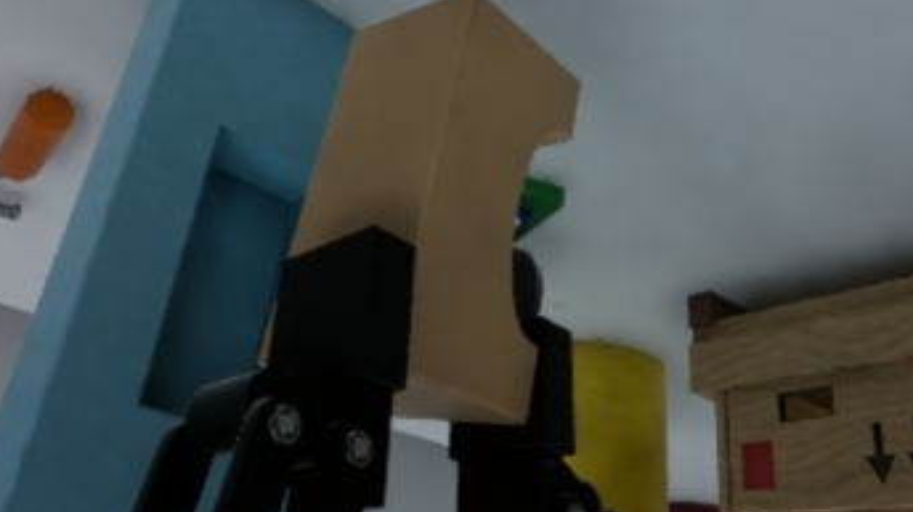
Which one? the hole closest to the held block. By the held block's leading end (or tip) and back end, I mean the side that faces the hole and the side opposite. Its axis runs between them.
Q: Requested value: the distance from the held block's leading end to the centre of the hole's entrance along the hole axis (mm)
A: 43.0 mm
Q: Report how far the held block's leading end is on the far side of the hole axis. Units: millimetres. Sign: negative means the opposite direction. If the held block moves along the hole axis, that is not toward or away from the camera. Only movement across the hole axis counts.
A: -1.6
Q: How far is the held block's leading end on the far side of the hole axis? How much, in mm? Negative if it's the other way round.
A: -1.6
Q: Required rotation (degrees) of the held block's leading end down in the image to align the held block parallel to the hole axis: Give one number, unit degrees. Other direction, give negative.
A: 8.8
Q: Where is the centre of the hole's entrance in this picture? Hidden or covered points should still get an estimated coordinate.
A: (247,279)
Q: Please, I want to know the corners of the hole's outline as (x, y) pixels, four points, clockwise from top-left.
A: (219,123), (333,182), (277,446), (137,404)
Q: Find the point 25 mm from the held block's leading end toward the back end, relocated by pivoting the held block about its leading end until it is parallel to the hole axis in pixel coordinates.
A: (475,178)
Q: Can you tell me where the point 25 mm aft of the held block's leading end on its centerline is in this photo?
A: (483,202)
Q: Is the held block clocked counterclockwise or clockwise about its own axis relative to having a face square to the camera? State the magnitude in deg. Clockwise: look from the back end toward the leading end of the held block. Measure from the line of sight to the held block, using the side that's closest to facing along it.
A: clockwise, 30.9°
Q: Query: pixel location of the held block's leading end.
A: (371,221)
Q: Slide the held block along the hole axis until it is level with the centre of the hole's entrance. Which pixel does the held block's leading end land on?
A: (239,275)
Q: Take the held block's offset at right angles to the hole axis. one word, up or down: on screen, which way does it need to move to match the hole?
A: down
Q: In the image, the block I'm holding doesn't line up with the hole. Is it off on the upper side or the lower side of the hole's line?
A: upper
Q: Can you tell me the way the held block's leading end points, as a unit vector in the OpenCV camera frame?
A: [-0.73, 0.15, 0.67]
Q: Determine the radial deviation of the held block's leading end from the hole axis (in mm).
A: 2.1 mm
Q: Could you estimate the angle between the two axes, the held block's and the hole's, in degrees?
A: 8.8°
